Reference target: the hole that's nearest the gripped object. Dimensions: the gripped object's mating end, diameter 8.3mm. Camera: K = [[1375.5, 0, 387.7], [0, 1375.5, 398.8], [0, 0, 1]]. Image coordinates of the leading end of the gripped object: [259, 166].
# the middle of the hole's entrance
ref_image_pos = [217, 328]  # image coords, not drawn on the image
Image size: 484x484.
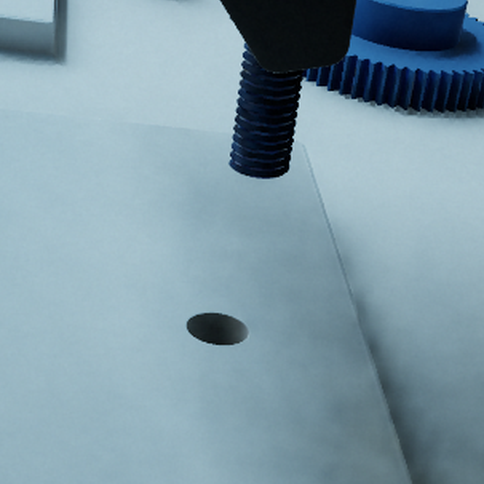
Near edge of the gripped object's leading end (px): [257, 179]
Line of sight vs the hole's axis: 60°
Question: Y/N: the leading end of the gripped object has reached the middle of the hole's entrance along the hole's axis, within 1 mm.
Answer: No
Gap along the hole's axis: 26.1 mm
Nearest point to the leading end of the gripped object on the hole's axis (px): [241, 165]
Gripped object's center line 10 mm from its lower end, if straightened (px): [269, 98]
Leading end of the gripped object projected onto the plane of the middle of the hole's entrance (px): [234, 328]
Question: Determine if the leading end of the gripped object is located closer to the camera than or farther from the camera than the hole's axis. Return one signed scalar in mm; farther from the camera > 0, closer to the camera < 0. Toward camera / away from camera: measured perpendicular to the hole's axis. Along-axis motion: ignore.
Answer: 0.7
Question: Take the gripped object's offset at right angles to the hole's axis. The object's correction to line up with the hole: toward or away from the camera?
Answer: Toward
